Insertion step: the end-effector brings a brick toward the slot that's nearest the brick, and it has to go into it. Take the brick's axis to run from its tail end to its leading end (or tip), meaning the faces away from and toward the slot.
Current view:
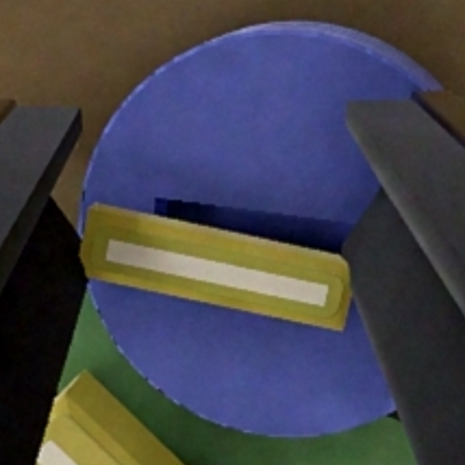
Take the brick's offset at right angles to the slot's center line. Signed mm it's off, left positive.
7.0 mm
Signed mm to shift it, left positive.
-7.0 mm
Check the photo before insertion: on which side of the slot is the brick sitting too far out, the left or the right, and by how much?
The left, 7.0 mm
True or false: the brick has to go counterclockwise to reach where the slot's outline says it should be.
True.
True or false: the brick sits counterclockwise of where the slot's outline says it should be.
False.
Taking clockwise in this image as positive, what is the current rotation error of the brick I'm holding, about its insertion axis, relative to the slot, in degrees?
+6°
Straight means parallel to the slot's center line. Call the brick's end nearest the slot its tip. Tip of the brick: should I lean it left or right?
Right.
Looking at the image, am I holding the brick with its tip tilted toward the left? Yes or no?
Yes
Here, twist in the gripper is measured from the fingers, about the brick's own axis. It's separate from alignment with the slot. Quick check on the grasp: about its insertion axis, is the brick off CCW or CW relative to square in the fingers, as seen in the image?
CW
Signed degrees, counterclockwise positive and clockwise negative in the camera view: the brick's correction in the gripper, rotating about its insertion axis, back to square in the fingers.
13°
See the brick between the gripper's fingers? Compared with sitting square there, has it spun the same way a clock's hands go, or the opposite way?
It has spun the same way as a clock's hands, by 13°.
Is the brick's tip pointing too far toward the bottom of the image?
Yes
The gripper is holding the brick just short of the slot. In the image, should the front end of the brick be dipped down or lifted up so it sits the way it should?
up
